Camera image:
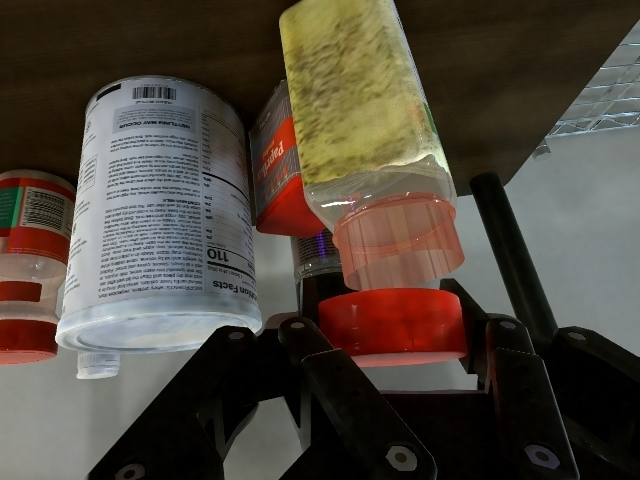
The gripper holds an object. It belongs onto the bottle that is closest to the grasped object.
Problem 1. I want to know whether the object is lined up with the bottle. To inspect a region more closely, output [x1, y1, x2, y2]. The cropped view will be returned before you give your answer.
[150, 90, 470, 410]
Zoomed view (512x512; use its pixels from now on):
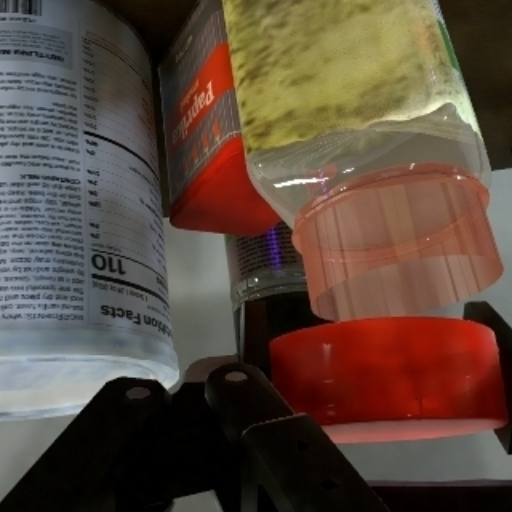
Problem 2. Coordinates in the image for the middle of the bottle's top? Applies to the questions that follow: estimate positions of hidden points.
(389, 227)
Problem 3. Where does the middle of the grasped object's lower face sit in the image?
(375, 346)
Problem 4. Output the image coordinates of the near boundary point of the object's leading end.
(364, 318)
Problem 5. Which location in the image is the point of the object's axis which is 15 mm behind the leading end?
(382, 410)
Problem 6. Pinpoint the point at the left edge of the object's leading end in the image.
(265, 356)
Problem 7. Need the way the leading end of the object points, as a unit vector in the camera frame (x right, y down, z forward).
[-0.04, -0.92, 0.38]
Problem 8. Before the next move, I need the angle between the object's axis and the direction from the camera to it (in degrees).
78
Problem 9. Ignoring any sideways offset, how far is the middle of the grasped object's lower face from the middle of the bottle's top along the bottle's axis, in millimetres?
31 mm
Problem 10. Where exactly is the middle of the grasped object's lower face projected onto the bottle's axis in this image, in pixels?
(417, 341)
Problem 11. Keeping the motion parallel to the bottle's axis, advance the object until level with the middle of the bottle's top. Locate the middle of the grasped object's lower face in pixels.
(350, 231)
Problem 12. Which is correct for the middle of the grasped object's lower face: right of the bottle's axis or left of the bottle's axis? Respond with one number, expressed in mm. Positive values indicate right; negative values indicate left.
-10
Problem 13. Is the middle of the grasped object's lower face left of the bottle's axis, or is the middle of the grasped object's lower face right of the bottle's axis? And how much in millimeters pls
10 mm left
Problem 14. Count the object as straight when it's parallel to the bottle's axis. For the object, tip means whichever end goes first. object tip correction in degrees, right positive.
-6
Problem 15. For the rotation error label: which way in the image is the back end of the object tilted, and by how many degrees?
Left, 6°
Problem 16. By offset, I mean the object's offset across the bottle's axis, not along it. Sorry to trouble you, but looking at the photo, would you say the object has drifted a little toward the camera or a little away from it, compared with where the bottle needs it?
toward
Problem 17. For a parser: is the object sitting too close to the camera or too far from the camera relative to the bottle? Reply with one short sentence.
It is too close to the camera.
